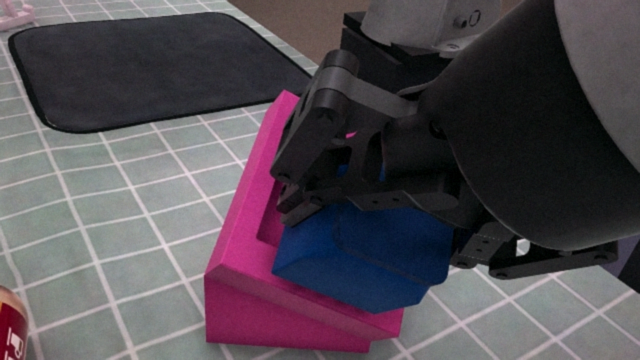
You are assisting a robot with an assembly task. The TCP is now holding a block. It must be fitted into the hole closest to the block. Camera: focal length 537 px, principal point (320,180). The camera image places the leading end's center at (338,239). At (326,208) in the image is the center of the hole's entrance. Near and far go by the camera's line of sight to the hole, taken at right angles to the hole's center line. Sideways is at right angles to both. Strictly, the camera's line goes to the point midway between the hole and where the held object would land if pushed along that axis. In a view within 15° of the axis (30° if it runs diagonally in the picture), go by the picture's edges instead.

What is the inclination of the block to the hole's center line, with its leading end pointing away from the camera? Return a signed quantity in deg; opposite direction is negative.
-1
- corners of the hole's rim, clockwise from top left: (291,133), (387,182), (364,285), (255,238)
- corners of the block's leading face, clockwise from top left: (301,166), (395,210), (375,315), (270,273)
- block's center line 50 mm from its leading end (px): (390,213)
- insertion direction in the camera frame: [-0.44, 0.33, 0.84]
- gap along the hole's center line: 5.5 mm
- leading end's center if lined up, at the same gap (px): (331,205)
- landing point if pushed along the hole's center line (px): (333,242)
